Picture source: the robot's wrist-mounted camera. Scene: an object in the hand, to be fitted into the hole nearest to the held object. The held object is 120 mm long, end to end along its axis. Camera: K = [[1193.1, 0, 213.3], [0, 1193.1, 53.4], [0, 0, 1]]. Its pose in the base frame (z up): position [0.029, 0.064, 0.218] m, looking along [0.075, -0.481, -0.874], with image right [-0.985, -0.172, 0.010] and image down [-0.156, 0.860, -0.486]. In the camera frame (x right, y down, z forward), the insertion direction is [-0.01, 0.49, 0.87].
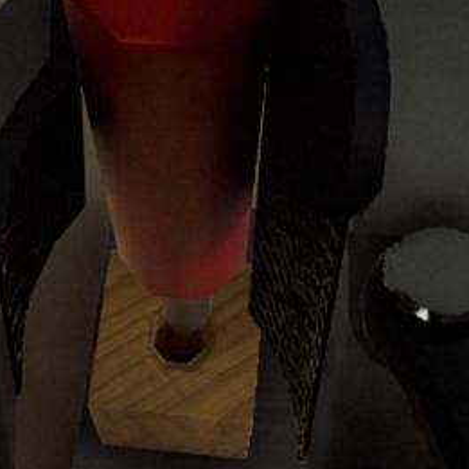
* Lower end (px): (187, 308)
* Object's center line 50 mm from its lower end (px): (183, 217)
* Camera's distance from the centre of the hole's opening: 22.8 cm
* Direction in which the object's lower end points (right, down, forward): [-0.01, 0.44, 0.90]
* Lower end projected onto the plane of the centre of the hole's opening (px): (188, 332)
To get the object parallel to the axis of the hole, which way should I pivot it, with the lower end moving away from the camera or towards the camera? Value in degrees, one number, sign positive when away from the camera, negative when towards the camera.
-3
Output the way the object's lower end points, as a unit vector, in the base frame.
[0.01, -0.05, -1.00]
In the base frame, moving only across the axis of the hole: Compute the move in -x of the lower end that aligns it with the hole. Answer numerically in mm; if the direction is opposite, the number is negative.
-1.7
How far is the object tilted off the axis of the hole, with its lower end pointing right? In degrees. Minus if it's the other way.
0
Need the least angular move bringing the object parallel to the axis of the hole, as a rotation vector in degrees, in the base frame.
[3, 0, 0]
